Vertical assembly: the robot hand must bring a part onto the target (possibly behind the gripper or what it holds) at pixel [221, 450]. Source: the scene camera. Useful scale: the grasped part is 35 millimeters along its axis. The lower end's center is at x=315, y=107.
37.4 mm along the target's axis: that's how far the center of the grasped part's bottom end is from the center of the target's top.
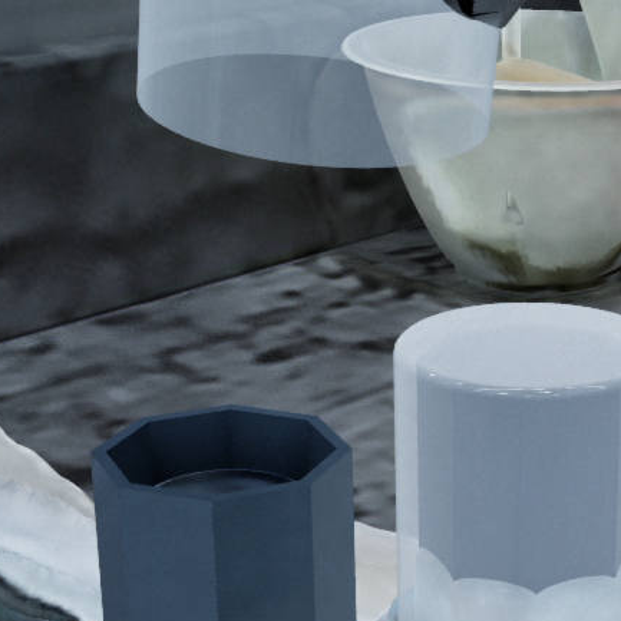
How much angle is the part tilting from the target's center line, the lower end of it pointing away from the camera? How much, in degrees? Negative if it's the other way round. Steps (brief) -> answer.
If it were straight, the part would be seen about 77° from end-on
It's seen about 72° from end-on
Its upper end leans 77 - 72 = 5° closer to the camera, so its lower end points farther from the camera
=> 5
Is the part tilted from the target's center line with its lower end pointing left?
yes
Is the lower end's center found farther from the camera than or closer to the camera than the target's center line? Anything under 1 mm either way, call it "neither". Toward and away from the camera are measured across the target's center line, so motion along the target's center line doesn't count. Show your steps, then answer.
Lower end at x=315, y=107, target at x=221, y=450
Gap along the axis ≈ 37.4 mm
Pushed straight on, it lands at x=327, y=488
Its miss has a component of 42.6 px closer to the camera
Scale that way ≈ 3.89 px/mm
Offset = 42.6 / 3.89 = 11.0 mm
=> closer
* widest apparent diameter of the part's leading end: 353 px
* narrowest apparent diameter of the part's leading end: 109 px
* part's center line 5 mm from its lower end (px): x=319, y=53
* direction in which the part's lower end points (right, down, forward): [-0.14, 0.88, 0.45]
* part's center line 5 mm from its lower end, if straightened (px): x=314, y=51
